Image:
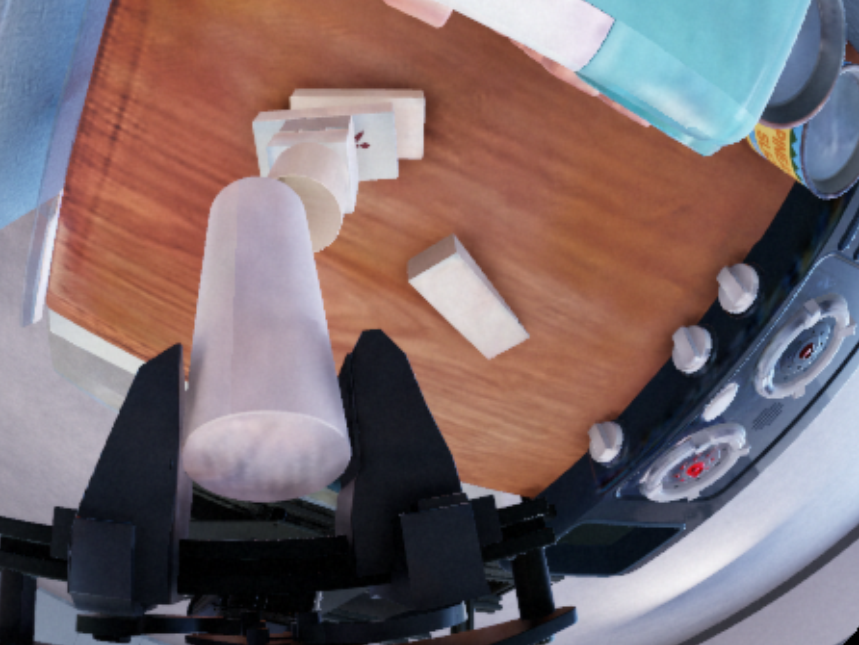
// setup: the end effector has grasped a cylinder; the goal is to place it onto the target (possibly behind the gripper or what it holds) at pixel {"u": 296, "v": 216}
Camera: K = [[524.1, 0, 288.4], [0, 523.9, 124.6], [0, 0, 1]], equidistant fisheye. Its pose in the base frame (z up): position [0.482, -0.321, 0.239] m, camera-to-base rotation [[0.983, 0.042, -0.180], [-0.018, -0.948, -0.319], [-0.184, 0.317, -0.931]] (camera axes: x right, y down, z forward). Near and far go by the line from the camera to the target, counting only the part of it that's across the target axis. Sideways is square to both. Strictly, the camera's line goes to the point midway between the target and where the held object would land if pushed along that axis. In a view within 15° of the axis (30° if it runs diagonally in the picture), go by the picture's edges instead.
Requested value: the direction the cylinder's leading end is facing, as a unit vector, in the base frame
[-0.25, 0.01, -0.97]
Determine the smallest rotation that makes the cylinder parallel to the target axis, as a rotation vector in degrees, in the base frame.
[-1, -14, 0]
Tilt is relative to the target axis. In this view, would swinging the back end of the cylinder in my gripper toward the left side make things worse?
No
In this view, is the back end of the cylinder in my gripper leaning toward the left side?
No
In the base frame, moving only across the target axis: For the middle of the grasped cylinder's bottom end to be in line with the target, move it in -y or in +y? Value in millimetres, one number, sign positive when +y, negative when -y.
-3
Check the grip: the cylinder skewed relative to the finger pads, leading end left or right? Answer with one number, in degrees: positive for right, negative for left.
1
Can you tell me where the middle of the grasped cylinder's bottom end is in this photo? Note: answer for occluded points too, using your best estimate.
(257, 219)
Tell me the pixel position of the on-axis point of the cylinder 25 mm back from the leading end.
(258, 264)
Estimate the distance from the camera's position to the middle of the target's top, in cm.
17.1 cm
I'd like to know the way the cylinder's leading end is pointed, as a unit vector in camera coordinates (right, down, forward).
[-0.07, -0.33, 0.94]
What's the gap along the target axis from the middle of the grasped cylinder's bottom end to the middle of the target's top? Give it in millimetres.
9 mm
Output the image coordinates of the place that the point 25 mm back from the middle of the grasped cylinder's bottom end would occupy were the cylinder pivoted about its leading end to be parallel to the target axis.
(235, 262)
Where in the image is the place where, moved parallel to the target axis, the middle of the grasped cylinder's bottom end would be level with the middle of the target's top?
(264, 205)
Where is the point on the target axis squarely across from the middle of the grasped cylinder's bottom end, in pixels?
(291, 230)
